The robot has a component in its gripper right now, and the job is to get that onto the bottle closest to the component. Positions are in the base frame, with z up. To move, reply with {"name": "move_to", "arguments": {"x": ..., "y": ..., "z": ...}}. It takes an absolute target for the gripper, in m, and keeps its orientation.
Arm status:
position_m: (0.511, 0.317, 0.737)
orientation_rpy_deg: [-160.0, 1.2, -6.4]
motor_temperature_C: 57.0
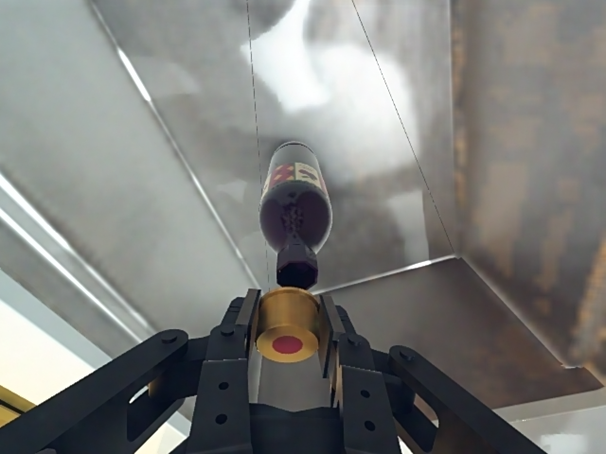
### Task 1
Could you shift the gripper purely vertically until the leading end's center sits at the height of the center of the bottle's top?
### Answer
{"name": "move_to", "arguments": {"x": 0.511, "y": 0.317, "z": 0.715}}

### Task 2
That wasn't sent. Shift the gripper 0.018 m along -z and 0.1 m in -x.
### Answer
{"name": "move_to", "arguments": {"x": 0.411, "y": 0.317, "z": 0.719}}
